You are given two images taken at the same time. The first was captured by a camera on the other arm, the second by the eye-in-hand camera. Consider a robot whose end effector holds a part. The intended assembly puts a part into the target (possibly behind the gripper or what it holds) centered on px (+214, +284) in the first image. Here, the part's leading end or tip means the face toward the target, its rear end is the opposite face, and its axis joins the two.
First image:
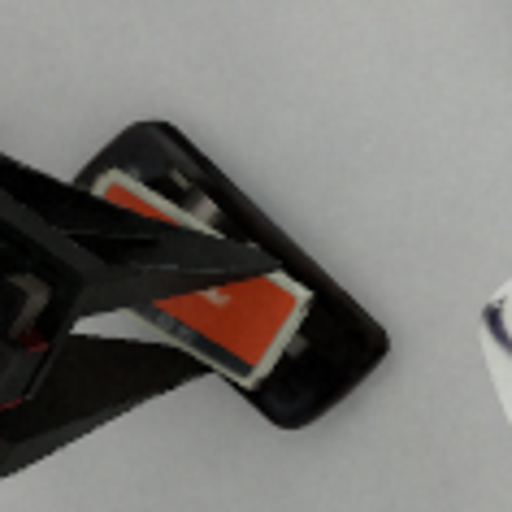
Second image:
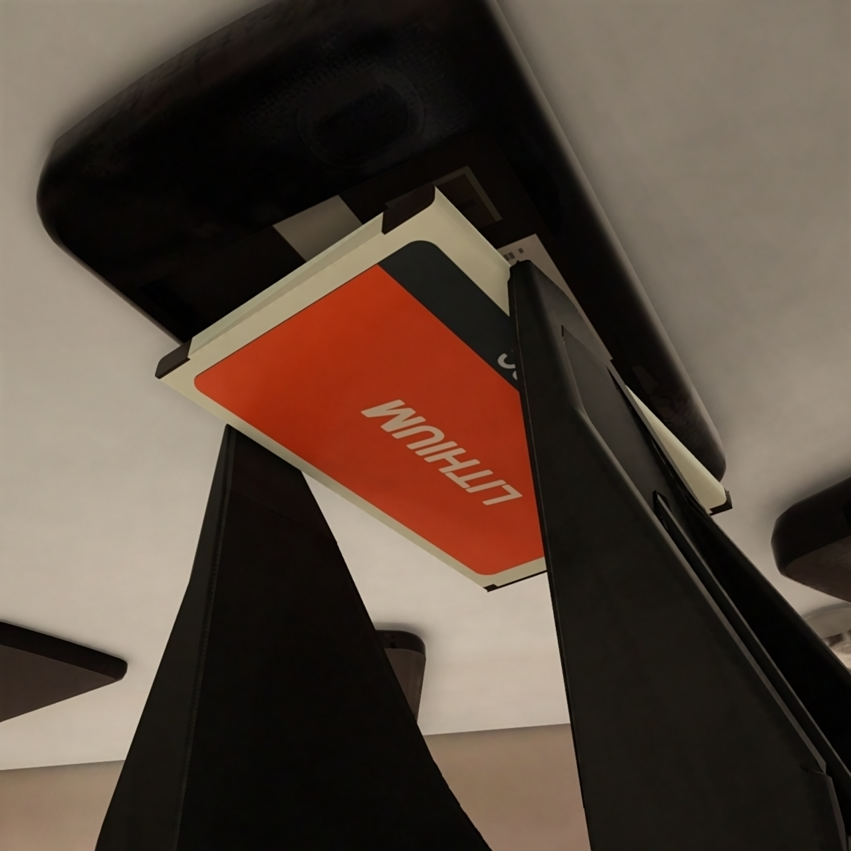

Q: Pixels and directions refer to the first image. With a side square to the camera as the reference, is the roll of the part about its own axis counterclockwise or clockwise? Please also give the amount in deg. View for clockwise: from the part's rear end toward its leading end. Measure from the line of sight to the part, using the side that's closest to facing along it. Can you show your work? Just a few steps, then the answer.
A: Across its leading end, its midline runs from (82, 214) to (287, 342)
Square to the camera, that would run from (121, 182) to (249, 371)
So it's rolled about 31° counterclockwise
Answer: 31° counterclockwise
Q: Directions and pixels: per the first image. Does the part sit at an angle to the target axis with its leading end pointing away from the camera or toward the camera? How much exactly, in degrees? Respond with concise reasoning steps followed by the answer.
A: Leading end at (187, 279)
10 mm back along its center line: (165, 287)
If it were straight, that would be at (163, 285)
The difference has a component of 1.2 px toward the camera
At about 2.22 px/mm, that's 1.2 / 2.22 = 0.5 mm
Its rear end leans asin(0.5 / 10) = 3° that way, so its leading end points away from the camera
Answer: 3° away
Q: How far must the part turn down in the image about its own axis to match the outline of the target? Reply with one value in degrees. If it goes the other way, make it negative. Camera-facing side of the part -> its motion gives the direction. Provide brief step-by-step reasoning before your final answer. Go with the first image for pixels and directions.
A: Across its leading end, its midline runs from (82, 214) to (287, 342)
Matched to the target, that would run from (91, 200) to (277, 354)
So it's rolled about 10° up in the image
Answer: 10
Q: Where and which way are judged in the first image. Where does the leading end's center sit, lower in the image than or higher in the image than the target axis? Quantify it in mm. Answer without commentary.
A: 4.8 mm higher
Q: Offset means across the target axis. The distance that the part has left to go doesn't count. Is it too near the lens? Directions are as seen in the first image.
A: No
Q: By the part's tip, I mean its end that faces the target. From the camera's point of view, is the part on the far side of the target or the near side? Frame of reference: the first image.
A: The far side
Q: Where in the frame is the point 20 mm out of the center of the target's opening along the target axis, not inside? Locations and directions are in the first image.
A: (167, 297)
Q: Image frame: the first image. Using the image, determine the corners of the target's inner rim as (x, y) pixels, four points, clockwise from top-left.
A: (170, 161), (338, 322), (256, 401), (89, 246)
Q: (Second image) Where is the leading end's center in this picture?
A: (467, 430)
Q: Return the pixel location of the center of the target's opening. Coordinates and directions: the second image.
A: (447, 382)
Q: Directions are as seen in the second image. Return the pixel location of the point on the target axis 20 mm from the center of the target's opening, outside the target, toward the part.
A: (453, 483)
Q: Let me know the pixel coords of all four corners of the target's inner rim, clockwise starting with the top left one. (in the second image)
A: (133, 287), (487, 120), (684, 453), (425, 527)
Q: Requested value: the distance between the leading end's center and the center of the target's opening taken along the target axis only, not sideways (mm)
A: 6.9
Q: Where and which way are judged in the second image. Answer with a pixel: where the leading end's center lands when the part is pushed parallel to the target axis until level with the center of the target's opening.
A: (464, 397)
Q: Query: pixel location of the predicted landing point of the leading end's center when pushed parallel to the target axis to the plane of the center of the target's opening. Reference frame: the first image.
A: (203, 275)
